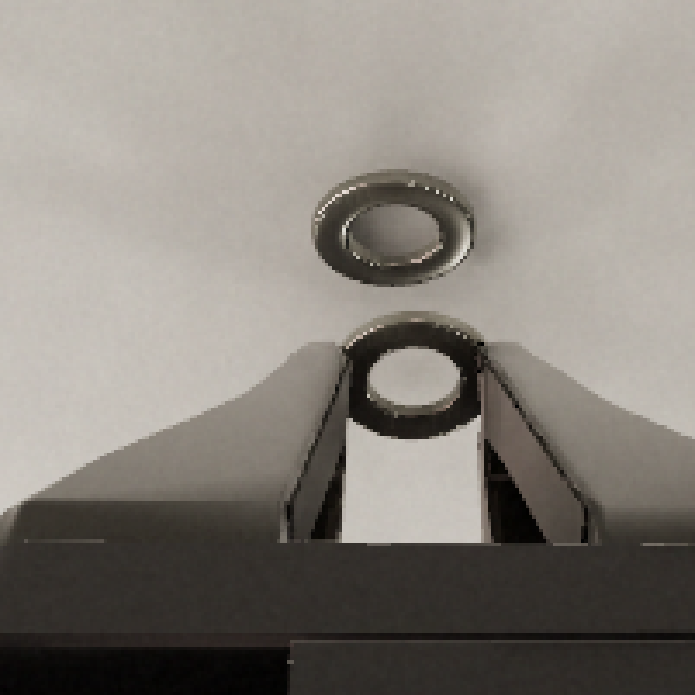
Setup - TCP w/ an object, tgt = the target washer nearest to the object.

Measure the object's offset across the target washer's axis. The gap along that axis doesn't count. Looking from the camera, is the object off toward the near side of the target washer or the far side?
Far side
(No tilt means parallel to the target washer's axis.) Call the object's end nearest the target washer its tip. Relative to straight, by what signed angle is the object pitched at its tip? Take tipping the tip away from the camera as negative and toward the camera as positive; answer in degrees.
-11°
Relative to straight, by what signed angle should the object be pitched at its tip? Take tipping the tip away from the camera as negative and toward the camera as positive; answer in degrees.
+11°
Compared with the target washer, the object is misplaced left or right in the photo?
Right
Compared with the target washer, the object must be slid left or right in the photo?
Left
